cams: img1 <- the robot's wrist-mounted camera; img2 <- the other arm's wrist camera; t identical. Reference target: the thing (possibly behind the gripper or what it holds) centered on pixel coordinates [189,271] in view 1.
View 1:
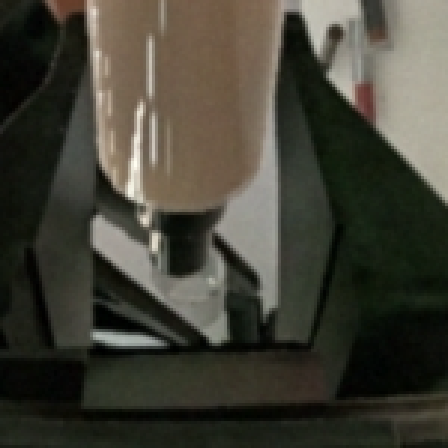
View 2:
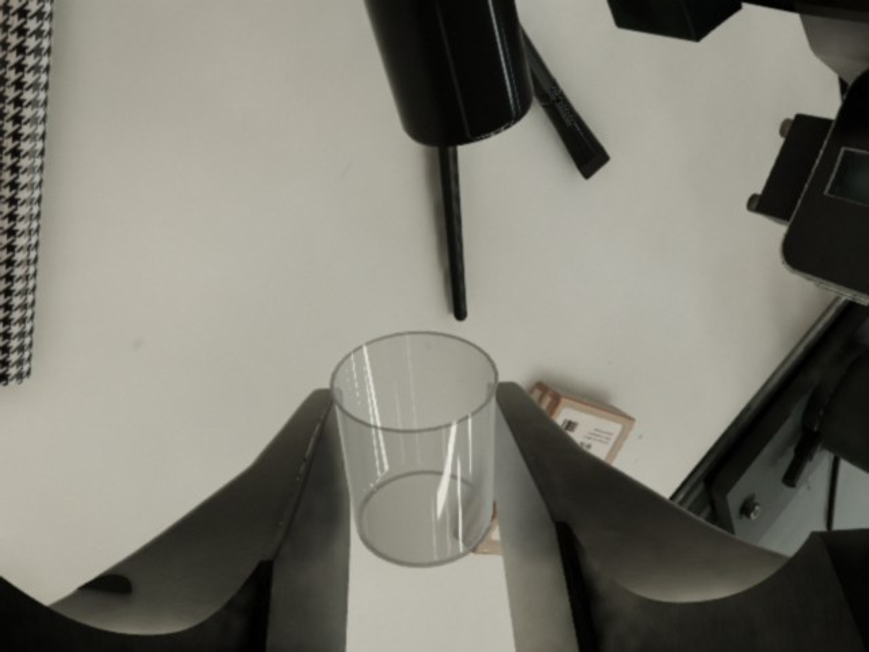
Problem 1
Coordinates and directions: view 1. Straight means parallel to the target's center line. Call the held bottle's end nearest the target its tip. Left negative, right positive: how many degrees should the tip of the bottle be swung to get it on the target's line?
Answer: 6°
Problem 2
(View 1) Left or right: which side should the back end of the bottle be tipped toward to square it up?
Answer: Left
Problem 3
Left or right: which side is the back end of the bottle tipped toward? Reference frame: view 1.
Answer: Right
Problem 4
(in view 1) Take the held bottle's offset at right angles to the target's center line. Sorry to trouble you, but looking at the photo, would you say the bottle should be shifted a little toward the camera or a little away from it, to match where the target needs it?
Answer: away
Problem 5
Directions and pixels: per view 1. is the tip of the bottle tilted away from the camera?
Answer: no
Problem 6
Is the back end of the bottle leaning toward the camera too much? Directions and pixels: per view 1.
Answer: No
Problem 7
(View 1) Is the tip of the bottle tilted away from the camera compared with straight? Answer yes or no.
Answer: no
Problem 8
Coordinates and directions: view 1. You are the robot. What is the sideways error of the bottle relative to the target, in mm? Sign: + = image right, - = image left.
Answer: -2.0 mm
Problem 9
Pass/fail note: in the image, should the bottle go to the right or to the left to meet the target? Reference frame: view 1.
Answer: To the right
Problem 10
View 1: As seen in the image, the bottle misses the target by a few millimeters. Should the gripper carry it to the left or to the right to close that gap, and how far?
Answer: To the right, 2.0 mm
